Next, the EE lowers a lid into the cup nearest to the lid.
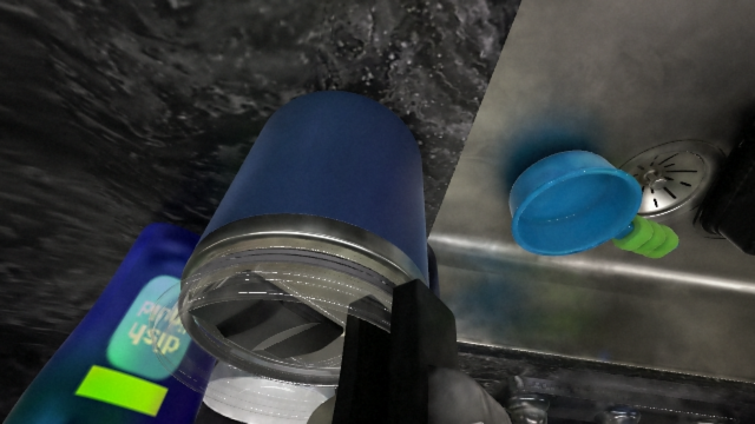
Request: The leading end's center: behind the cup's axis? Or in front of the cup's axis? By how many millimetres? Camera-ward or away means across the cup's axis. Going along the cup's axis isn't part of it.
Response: in front, 3.6 mm

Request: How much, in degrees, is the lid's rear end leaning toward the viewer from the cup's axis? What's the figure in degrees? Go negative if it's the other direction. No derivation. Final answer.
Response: 0
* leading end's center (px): (306, 319)
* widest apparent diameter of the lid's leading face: 234 px
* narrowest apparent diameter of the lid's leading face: 125 px
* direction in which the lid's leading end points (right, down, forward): [0.05, -0.67, 0.74]
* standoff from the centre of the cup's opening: 2.8 mm
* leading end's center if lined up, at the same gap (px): (305, 324)
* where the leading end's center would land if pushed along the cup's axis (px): (307, 312)
